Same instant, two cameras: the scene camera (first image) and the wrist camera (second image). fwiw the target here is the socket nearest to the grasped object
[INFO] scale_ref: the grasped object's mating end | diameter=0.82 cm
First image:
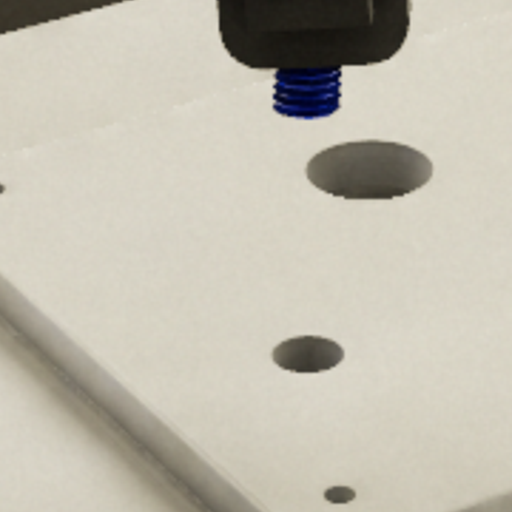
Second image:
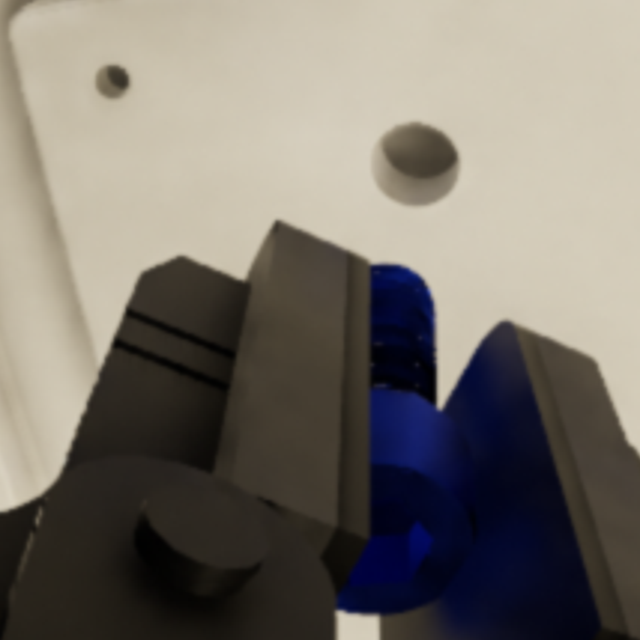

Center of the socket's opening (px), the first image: [307, 353]
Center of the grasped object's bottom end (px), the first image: [306, 108]
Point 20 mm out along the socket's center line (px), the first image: [304, 212]
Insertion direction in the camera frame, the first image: [0.03, 0.88, 0.48]
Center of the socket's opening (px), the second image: [414, 165]
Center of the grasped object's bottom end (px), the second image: [383, 308]
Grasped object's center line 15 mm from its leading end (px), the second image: [378, 418]
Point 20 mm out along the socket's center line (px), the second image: [393, 236]
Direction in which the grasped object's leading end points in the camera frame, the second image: [-0.02, -0.63, 0.77]
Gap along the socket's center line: 33.7 mm
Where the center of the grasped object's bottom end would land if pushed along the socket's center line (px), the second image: [420, 172]
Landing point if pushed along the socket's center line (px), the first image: [311, 350]

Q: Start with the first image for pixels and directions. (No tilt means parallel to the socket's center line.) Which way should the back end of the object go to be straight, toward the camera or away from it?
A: Toward the camera, by 7°.

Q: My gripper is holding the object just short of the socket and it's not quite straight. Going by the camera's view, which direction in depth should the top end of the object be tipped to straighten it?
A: Toward the camera

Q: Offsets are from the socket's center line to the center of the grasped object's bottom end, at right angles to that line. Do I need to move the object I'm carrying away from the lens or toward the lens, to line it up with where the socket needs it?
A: I need to move it toward the lens.

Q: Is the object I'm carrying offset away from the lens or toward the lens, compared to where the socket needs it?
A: It's offset away from the lens.

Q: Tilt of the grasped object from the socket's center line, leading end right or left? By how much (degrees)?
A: 4° left
